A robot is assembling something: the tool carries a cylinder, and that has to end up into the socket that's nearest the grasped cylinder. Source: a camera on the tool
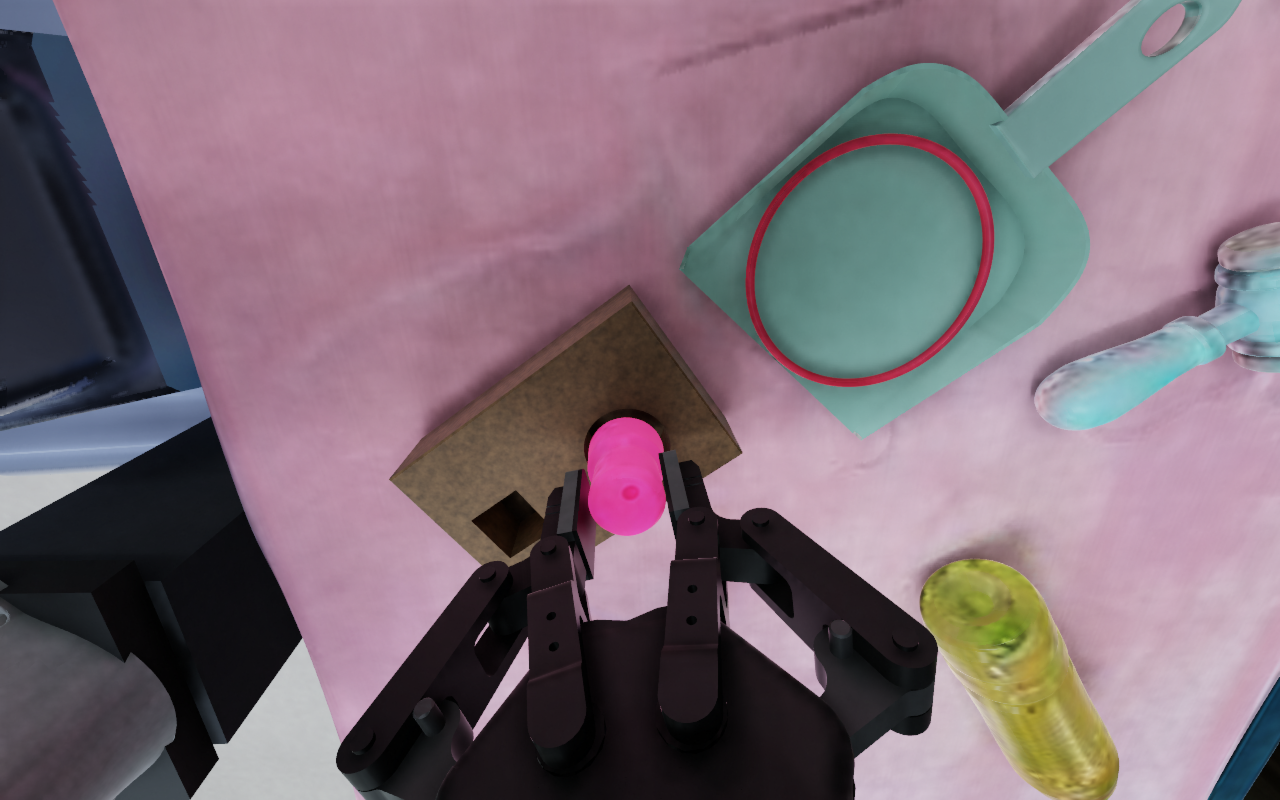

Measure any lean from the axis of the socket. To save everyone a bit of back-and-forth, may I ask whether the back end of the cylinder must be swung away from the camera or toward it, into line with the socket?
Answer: Away

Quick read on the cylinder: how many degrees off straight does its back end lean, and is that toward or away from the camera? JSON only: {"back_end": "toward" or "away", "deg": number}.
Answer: {"back_end": "toward", "deg": 2.5}
